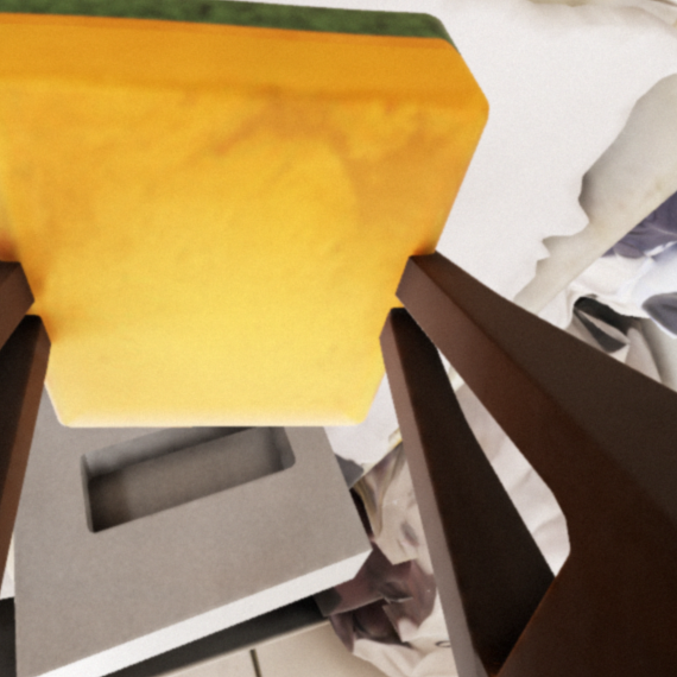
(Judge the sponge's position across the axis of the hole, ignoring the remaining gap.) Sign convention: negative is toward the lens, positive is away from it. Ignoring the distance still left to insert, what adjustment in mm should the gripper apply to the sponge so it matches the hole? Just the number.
14
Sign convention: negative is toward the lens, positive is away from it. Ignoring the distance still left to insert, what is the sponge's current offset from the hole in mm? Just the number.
-14
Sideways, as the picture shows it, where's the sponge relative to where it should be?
Too far right
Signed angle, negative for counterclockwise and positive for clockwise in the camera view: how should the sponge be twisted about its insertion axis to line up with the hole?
-15°
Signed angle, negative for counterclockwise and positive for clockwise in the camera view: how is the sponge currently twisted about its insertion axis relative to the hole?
15°
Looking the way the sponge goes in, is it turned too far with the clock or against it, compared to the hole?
With it
